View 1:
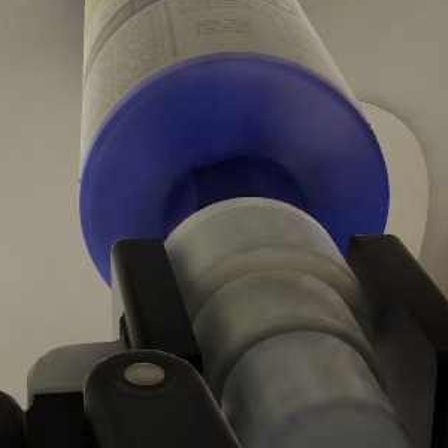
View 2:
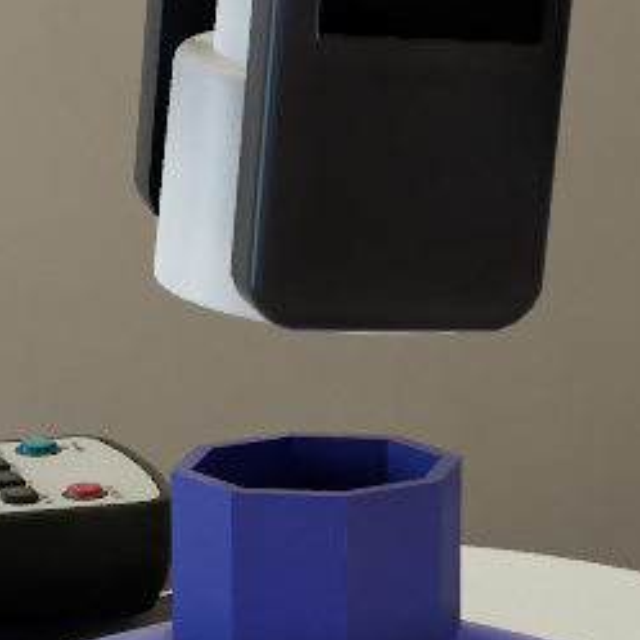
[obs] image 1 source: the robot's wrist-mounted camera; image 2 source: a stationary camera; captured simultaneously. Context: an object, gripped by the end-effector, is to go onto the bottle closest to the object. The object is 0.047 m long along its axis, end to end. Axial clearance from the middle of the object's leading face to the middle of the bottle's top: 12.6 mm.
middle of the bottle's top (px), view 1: (244, 259)
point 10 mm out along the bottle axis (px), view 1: (252, 293)
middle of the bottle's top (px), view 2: (316, 461)
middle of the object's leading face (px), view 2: (334, 292)
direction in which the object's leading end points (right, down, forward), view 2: [-0.08, 0.95, 0.31]
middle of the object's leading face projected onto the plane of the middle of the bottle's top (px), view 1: (235, 247)

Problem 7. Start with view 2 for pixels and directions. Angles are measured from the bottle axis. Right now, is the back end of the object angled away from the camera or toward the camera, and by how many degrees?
Toward the camera, 2 degrees

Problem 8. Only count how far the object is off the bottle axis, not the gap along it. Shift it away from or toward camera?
Toward

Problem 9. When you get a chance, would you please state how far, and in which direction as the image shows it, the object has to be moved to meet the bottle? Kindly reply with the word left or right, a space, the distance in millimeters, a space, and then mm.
left 1.6 mm

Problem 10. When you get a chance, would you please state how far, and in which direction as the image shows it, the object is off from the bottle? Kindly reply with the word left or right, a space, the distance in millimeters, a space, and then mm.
right 1.6 mm
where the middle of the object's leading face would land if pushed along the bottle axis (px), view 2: (337, 455)
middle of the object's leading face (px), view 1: (245, 289)

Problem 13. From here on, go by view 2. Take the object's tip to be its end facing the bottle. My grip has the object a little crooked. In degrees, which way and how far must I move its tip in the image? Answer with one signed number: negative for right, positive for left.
-7°

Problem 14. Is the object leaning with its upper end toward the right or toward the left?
Its upper end is leaning toward the right.

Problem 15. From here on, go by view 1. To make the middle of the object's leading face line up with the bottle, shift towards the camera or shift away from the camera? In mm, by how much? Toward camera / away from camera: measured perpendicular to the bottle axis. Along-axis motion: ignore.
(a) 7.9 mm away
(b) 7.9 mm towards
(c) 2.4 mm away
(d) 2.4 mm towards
c

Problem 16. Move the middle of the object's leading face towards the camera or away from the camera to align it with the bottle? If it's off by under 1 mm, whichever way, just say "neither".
away
